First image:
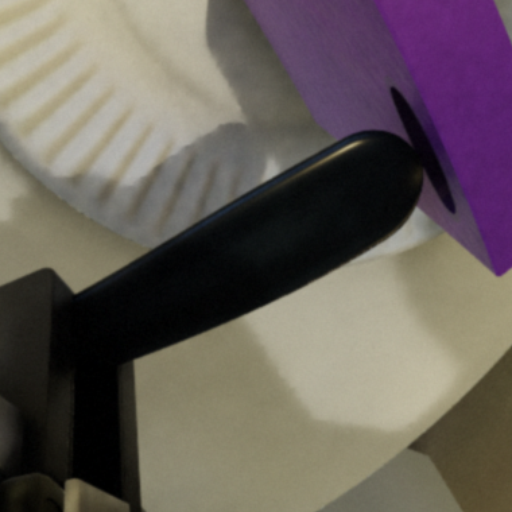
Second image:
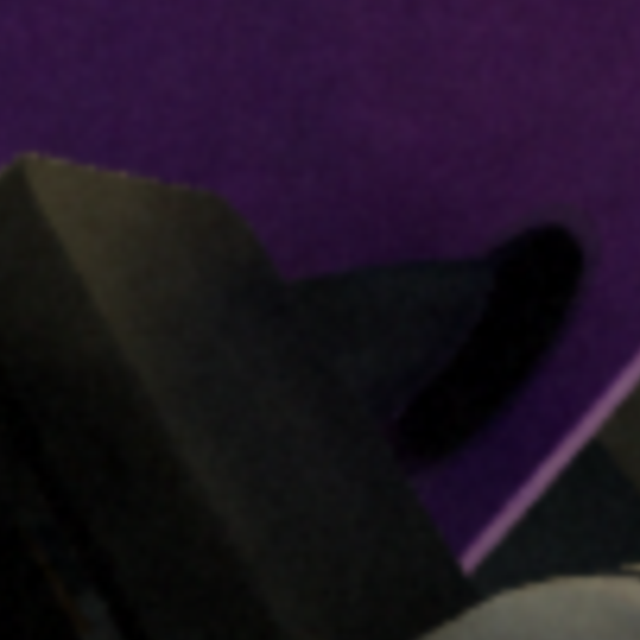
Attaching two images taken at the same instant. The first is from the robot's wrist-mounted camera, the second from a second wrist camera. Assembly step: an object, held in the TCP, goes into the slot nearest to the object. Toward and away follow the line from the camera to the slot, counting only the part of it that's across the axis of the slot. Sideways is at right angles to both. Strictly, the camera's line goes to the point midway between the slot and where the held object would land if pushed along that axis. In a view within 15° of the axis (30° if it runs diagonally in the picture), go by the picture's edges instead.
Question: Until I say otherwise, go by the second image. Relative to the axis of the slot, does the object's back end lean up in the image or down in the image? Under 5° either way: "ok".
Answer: ok
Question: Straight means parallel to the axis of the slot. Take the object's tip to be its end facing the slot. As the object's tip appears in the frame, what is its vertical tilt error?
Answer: Tip tilted down
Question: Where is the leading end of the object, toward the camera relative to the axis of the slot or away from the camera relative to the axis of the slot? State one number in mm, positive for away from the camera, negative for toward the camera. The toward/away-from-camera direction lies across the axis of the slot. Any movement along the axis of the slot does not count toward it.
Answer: 2
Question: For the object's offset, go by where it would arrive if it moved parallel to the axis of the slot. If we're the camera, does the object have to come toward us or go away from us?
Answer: toward us
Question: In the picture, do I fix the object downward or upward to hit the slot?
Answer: Fix it downward in the picture.
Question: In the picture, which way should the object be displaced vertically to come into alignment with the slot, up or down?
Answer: Down
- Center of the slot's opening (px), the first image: (425, 153)
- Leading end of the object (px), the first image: (418, 158)
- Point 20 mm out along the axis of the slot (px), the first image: (320, 227)
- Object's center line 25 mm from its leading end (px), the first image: (281, 239)
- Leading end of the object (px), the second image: (435, 356)
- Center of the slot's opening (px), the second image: (463, 359)
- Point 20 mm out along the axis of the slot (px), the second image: (375, 399)
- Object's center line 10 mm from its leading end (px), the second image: (391, 365)
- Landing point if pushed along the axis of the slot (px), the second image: (439, 354)
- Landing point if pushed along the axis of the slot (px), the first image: (422, 154)
